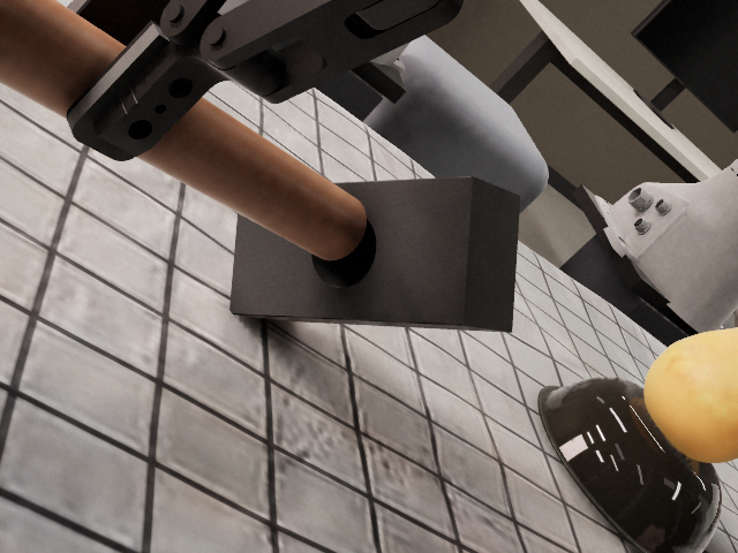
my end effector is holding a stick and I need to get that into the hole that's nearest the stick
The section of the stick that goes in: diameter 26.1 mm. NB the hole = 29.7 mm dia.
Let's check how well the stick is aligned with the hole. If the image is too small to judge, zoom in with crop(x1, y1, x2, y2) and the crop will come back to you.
crop(190, 120, 420, 350)
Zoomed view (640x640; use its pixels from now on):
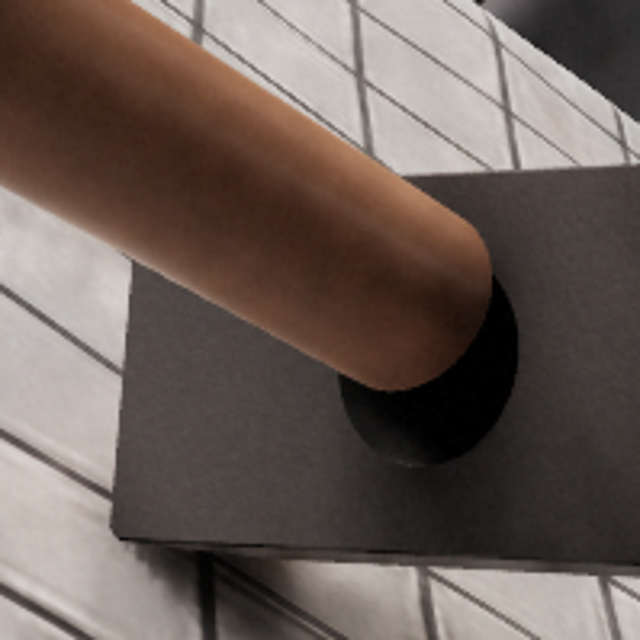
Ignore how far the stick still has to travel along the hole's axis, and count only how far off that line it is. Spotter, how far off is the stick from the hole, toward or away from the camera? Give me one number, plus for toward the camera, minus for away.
-2.0 mm
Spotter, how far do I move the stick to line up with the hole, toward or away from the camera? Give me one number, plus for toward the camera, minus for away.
+2.0 mm
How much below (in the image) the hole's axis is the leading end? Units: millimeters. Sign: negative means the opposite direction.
-6.8
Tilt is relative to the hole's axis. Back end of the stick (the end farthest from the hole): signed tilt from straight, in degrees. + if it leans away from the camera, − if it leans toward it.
3.5°
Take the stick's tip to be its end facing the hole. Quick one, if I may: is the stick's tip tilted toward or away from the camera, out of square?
Toward
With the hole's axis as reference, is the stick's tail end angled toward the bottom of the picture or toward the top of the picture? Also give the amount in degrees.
Up, 11.3°
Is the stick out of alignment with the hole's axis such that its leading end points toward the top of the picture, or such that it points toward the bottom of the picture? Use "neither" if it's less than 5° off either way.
Down
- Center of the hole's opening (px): (426, 357)
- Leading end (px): (413, 302)
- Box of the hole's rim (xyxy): [338, 248, 518, 466]
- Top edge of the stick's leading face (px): (447, 213)
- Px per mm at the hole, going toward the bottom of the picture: 7.4
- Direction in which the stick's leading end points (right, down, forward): [0.54, 0.31, 0.78]
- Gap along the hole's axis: 3.0 mm
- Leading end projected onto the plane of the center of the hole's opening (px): (426, 305)
